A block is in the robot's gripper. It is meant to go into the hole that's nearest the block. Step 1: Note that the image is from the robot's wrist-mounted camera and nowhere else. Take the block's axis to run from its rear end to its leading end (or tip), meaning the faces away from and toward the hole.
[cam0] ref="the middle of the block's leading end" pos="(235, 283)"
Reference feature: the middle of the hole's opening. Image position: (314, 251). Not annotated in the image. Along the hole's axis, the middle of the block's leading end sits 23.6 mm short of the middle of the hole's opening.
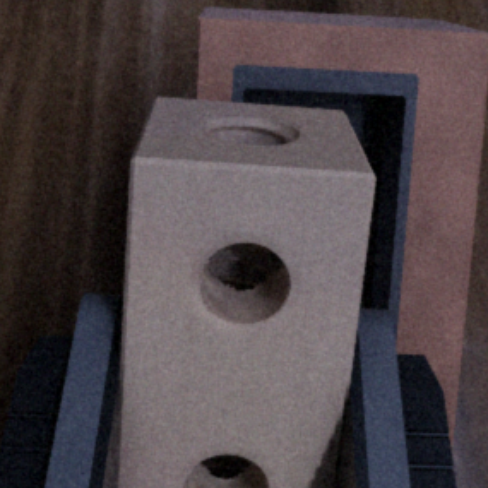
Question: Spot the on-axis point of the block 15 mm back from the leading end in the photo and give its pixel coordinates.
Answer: (235, 331)
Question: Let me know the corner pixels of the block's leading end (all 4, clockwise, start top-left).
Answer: (154, 95), (345, 109), (306, 449), (134, 440)
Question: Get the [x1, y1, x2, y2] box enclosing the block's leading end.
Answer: [134, 95, 345, 449]
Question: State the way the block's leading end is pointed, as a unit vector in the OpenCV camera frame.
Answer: [-0.04, -0.25, 0.97]
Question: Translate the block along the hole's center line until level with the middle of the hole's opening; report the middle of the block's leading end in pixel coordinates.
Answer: (235, 236)
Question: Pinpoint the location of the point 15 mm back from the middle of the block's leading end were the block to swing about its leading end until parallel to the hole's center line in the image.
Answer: (235, 322)
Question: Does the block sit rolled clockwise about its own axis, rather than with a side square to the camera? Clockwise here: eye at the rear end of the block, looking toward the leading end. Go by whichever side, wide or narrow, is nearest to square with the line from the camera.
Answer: Yes
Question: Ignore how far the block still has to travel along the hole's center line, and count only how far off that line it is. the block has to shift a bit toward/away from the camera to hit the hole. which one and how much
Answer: away, 5.3 mm
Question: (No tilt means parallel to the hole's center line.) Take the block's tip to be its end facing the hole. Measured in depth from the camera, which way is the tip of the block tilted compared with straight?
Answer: Toward the camera
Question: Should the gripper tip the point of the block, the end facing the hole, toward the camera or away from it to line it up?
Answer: Away from it
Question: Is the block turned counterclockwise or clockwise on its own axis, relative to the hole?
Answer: Clockwise
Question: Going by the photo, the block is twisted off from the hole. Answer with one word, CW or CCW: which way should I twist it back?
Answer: CCW
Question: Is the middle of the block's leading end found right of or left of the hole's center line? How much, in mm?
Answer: 14.8 mm left
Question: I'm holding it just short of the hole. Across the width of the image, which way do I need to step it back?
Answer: To the right.
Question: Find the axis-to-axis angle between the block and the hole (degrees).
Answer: 5.5
